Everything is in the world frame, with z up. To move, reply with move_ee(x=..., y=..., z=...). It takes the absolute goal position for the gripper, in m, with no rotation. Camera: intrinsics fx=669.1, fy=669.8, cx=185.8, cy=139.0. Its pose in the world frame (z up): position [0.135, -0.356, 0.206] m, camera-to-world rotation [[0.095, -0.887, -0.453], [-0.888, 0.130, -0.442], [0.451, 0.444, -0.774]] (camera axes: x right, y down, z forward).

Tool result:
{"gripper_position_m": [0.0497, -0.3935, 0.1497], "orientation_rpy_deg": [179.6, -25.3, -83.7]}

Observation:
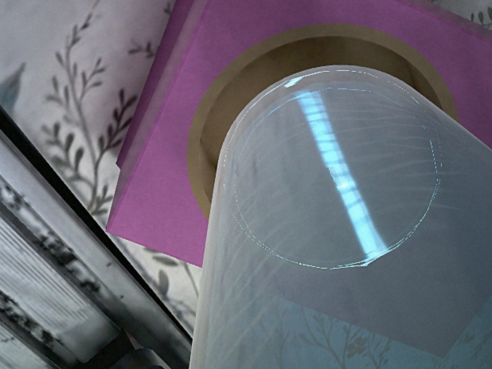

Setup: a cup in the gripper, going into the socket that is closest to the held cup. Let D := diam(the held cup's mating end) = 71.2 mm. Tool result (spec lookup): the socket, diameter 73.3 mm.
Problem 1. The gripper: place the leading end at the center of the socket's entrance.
move_ee(x=0.0521, y=-0.3941, z=0.1438)
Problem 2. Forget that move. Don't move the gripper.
move_ee(x=0.0497, y=-0.3935, z=0.1497)
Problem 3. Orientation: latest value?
[179.6, -25.3, -83.7]
